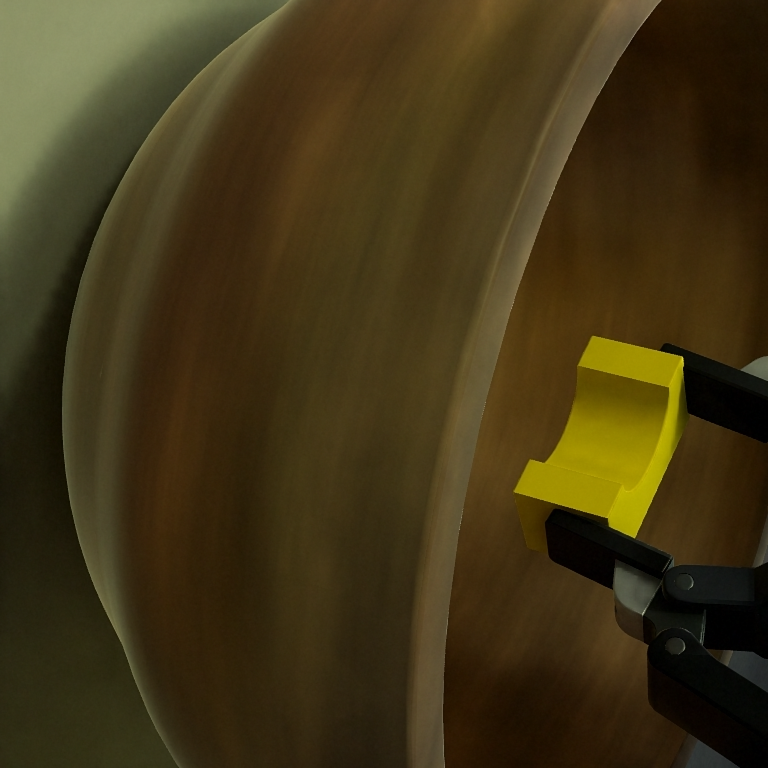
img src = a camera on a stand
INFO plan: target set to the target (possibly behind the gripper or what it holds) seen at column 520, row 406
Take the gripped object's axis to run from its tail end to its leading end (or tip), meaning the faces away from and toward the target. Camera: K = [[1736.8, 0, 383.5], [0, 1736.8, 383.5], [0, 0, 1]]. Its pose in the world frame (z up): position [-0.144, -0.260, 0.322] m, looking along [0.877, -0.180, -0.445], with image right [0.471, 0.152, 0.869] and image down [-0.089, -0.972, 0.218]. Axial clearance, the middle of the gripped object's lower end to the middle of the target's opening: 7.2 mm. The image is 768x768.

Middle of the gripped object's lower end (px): (559, 440)
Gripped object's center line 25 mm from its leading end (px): (637, 461)
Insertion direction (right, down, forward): [-0.87, -0.22, 0.44]
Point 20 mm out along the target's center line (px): (583, 422)
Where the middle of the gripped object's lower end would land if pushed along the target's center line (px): (537, 435)
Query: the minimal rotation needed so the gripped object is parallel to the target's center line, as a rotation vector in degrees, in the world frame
[-1, -1, 0]
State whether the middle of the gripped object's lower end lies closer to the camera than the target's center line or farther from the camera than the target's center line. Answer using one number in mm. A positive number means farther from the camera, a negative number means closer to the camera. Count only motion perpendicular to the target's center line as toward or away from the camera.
18.8
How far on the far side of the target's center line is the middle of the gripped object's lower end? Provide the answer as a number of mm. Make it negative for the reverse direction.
18.8
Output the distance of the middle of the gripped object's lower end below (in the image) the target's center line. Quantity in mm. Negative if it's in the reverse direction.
6.9
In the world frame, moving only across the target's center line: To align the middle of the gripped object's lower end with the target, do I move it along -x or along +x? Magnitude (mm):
-x, 17.0 mm
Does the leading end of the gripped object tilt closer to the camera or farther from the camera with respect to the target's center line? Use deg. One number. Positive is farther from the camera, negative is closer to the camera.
-1
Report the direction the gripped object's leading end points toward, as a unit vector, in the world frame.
[-0.02, 0.01, -1.00]
